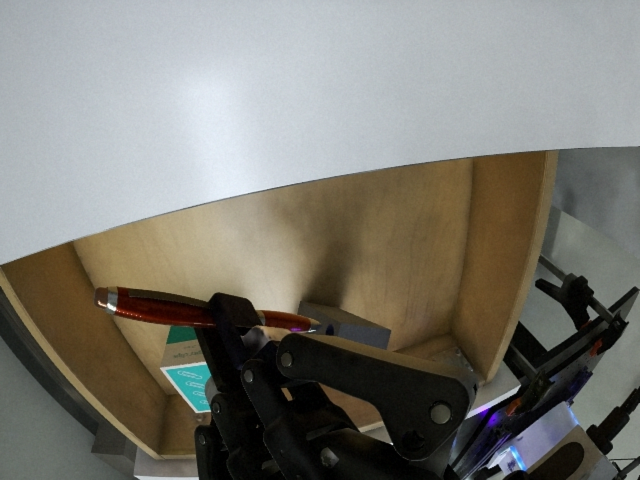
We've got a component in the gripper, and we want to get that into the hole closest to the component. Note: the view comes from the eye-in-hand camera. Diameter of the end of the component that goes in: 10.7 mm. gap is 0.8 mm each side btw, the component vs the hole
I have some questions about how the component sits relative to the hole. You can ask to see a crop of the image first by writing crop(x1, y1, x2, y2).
crop(250, 260, 360, 370)
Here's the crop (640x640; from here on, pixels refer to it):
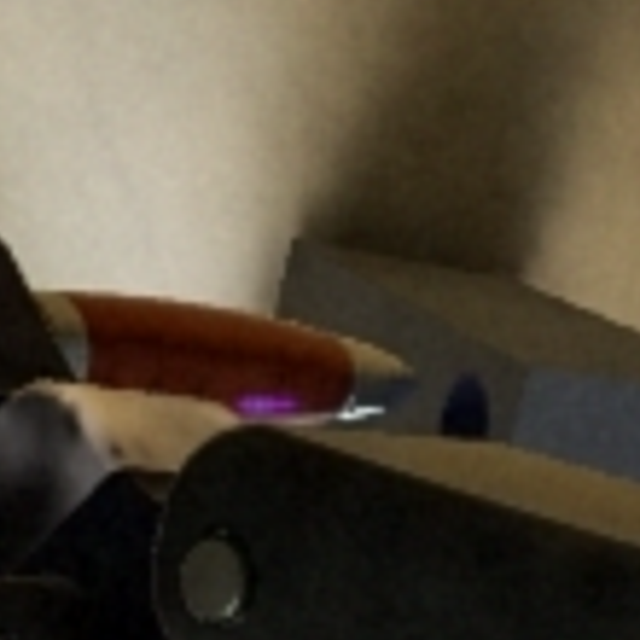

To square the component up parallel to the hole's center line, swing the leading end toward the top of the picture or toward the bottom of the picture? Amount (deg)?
Down, 4°

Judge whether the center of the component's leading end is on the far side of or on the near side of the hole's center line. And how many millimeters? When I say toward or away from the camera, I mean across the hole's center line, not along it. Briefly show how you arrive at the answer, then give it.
Leading end at x=405, y=383, hole at x=462, y=429
Gap along the axis ≈ 8.9 mm
Pushed straight in, it lands at x=476, y=394
Its miss has a component of 8.8 px to the near side
Scale that way ≈ 3.77 px/mm
Offset = 8.8 / 3.77 = 2.3 mm
So: Near side, 2.3 mm

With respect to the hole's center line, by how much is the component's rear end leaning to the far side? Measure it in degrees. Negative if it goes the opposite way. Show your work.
If it were straight, the component would be seen about 67° from end-on
It's seen about 37° from end-on
Its rear end leans 67 - 37 = 30° to the near side, so its leading end points to the far side
So: -30
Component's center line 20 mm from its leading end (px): x=287, y=377
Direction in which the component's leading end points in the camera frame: [0.60, 0.25, 0.76]
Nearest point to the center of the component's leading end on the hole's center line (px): x=391, y=419
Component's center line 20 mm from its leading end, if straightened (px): x=236, y=355
